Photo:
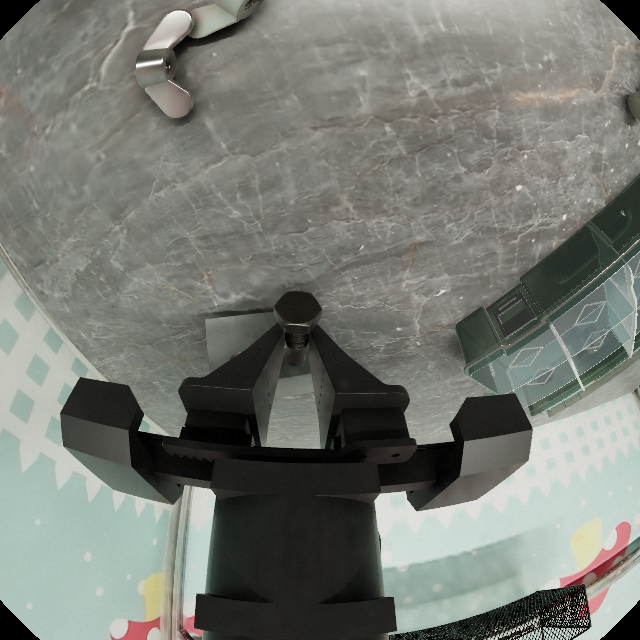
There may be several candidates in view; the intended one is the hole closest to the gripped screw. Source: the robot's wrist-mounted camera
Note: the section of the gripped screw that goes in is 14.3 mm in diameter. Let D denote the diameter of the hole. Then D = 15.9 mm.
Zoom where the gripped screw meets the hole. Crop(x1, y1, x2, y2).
crop(230, 270, 340, 380)
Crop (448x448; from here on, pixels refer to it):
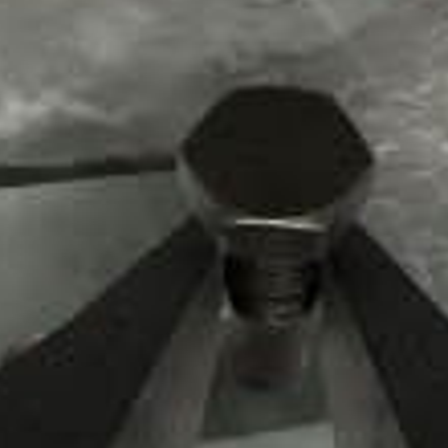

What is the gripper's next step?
Tilt the gripped screw's tail end 4.3 degrees right and 7.6 degrees to the far side, pivoting on its leading end. Move the gripped screw 0.7 mm left and 0.7 mm to the far side. Then slide it straight in.

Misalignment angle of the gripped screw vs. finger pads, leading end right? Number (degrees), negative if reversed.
-0.1
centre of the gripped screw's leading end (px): (272, 292)
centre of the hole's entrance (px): (258, 347)
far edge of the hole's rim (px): (265, 308)
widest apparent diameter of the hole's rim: 100 px
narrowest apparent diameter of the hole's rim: 81 px
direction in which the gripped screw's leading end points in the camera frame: [-0.08, 0.58, 0.81]
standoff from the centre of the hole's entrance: 15.3 mm
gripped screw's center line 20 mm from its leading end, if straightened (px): (289, 200)
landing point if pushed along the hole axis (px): (261, 351)
